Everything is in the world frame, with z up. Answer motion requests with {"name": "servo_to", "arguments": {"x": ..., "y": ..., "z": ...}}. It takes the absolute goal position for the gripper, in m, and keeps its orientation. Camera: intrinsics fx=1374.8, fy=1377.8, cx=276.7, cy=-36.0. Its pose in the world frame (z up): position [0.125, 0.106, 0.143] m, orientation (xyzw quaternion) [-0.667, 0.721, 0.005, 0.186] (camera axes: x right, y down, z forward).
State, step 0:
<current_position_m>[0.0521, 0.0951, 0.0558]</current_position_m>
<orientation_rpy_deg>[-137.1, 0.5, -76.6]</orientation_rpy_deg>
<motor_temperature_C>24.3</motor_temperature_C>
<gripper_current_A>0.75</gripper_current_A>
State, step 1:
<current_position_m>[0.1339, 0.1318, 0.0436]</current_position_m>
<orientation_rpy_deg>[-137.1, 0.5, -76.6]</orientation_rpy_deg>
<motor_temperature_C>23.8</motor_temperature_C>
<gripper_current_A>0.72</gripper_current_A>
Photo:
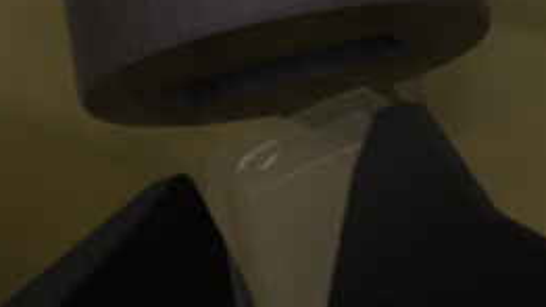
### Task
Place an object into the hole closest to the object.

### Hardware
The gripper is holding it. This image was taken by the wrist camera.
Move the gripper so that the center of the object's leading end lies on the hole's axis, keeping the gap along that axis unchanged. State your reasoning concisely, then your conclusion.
Now at [0.1339, 0.1318, 0.0436]
Move by [0.0001, -0.0009, 0.0036]
x: 0.1339 + 0.0001 = 0.1340
y: 0.1318 - 0.0009 = 0.1309
z: 0.0436 + 0.0036 = 0.0472
Answer: {"name": "servo_to", "arguments": {"x": 0.1340, "y": 0.1309, "z": 0.0472}}
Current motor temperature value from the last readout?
23.8 C
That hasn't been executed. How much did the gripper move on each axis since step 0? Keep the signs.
[0.0818, 0.0367, -0.0122]
